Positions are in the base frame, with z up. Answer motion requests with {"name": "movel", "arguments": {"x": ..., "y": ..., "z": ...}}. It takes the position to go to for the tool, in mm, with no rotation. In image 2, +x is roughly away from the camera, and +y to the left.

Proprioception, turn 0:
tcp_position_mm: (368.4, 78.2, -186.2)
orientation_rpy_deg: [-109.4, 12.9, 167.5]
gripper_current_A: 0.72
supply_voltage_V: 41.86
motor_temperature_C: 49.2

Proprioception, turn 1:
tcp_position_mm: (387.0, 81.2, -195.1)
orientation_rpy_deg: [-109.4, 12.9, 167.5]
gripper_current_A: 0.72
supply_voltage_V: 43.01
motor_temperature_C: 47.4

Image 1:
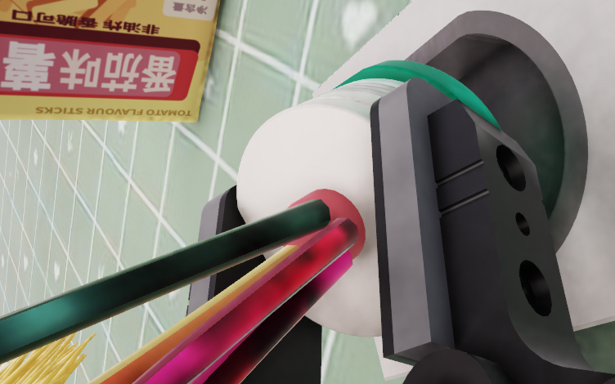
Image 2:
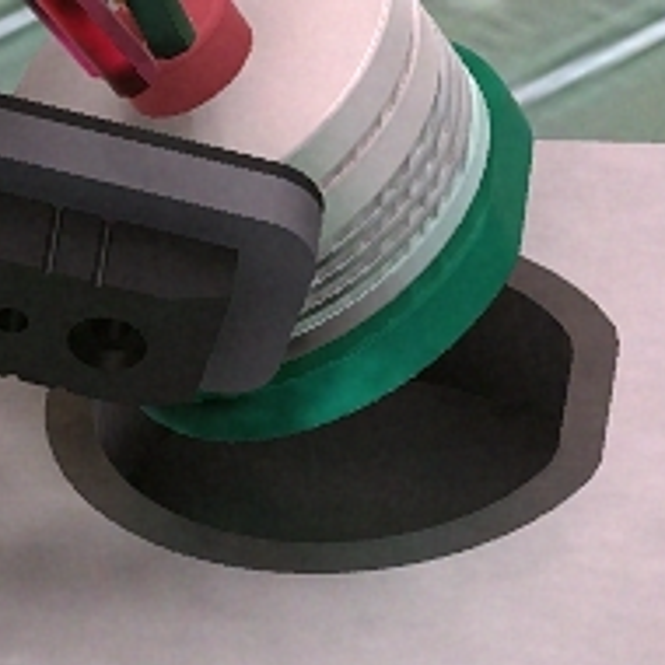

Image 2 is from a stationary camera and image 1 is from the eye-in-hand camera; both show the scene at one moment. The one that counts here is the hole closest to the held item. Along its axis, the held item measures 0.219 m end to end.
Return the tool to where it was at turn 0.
{"name": "movel", "arguments": {"x": 368.4, "y": 78.2, "z": -186.2}}
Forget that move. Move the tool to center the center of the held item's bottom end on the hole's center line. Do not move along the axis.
{"name": "movel", "arguments": {"x": 379.5, "y": 81.8, "z": -195.1}}
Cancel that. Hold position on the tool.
{"name": "movel", "arguments": {"x": 387.0, "y": 81.2, "z": -195.1}}
